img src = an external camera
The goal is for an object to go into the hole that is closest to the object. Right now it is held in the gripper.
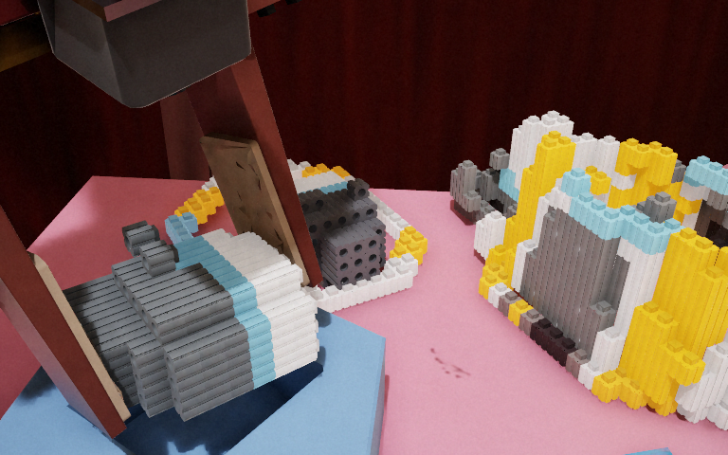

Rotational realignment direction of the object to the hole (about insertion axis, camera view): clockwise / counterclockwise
counterclockwise

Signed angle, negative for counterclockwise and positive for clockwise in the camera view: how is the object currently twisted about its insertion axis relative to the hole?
18°

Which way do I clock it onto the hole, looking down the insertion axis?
Counterclockwise

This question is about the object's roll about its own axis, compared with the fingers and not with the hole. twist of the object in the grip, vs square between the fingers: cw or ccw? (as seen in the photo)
cw

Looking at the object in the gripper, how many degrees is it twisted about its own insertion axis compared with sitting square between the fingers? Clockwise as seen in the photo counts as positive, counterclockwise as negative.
11°

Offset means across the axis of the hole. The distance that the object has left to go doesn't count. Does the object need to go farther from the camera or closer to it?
Closer to the camera, by 1.9 mm.

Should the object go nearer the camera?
Yes
